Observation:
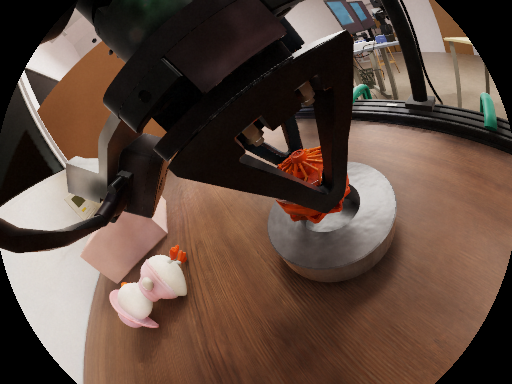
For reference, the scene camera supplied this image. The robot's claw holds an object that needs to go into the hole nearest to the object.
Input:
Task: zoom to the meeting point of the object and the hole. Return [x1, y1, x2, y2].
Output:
[250, 140, 410, 300]
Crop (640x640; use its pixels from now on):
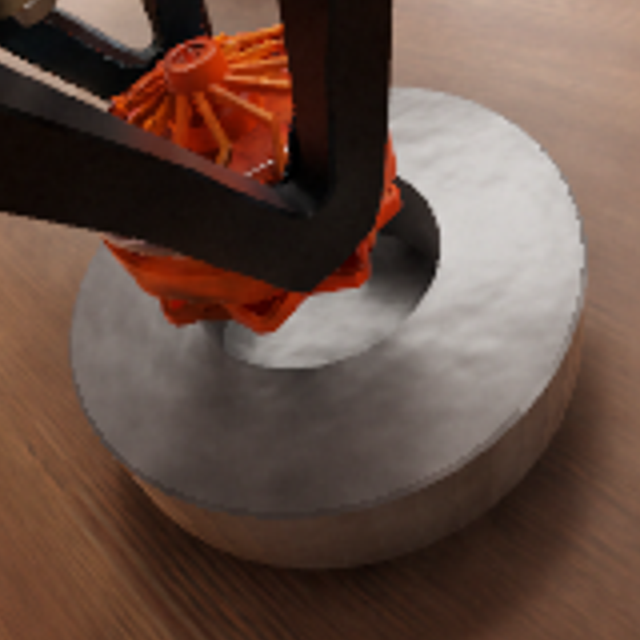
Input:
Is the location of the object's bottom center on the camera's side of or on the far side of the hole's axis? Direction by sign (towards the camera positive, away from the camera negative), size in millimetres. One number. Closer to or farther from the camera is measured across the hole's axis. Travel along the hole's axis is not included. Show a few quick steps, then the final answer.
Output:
Bottom at (262, 224), hole at (311, 255)
Gap along the axis ≈ 19.3 mm
Pushed straight in, it lands at (291, 292)
Its miss has a component of 25.9 px towards the camera
Scale that way ≈ 3.7 px/mm
Offset = 25.9 / 3.7 = 7.0 mm
Answer: 7.0
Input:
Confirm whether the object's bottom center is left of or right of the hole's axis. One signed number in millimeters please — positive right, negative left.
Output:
-6.3
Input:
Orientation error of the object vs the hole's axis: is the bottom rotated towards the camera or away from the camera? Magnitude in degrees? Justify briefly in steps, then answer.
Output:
Bottom at (262, 224)
30 mm back along its center line: (204, 86)
If it were straight, that would be at (201, 89)
The difference has a component of 1.1 px away from the camera
At about 3.34 px/mm, that's 1.1 / 3.34 = 0.3 mm
Its upper end leans asin(0.3 / 30) = 1° that way, so its bottom points towards the camera
Answer: 1 degree towards
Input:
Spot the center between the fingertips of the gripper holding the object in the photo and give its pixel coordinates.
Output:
(252, 168)
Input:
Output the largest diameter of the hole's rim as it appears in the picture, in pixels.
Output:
261
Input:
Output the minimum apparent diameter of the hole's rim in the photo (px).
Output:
190
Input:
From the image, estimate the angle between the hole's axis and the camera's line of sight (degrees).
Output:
44
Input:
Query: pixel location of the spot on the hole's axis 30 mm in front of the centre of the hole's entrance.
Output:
(267, 142)
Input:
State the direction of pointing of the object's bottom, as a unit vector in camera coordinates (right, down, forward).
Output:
[0.48, 0.71, 0.52]
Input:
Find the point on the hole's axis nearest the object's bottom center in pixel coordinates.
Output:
(284, 186)
